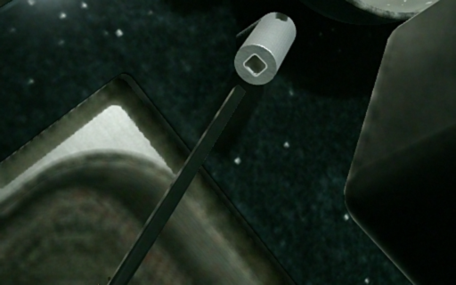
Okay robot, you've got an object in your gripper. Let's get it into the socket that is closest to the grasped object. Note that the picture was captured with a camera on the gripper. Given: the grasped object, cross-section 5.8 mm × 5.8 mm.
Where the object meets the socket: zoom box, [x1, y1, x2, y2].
[220, 20, 330, 130]
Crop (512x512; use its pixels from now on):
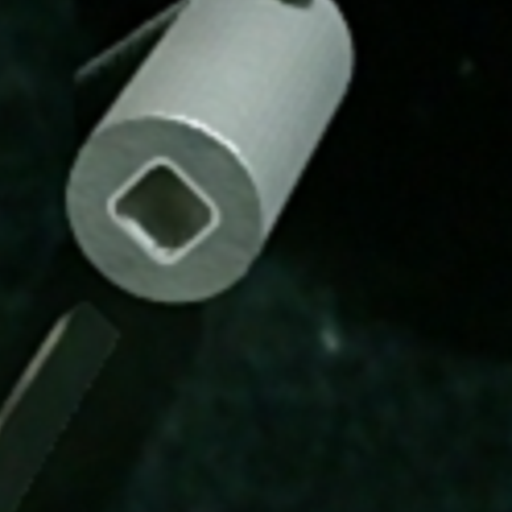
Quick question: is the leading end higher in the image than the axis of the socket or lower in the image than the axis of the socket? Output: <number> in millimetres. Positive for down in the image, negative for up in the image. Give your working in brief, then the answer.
Leading end at (89, 327), socket at (163, 211)
Gap along the axis ≈ 36.3 mm
Pushed straight in, it lands at (177, 188)
Its miss has a component of 24.8 px up in the image
Scale that way ≈ 7.42 px/mm
Offset = 24.8 / 7.42 = 3.3 mm
Answer: -3.3
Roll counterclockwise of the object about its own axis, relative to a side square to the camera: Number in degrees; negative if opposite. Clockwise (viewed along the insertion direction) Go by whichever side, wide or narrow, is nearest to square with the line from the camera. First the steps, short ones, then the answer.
Across its leading end, its midline runs from (71, 309) to (108, 345)
Square to the camera, that would run from (67, 313) to (112, 341)
So it's rolled about 15° clockwise
Answer: -15
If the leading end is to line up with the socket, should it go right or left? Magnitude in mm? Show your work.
Leading end at (89, 327), socket at (163, 211)
Gap along the axis ≈ 36.3 mm
Pushed straight in, it lands at (177, 188)
Its miss has a component of 13.6 px right
Scale that way ≈ 7.95 px/mm
Offset = 13.6 / 7.95 = 1.7 mm
Answer: left, 1.7 mm
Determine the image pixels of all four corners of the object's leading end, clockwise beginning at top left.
(54, 323), (88, 294), (125, 331), (91, 360)
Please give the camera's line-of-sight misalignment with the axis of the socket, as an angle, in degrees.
30°
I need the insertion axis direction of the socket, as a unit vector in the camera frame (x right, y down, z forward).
[0.31, -0.55, 0.78]
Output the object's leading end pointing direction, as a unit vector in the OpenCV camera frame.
[0.30, -0.54, 0.79]
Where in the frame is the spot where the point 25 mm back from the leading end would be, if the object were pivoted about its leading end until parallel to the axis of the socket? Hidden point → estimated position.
(17, 441)
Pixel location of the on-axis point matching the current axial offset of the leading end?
(74, 351)
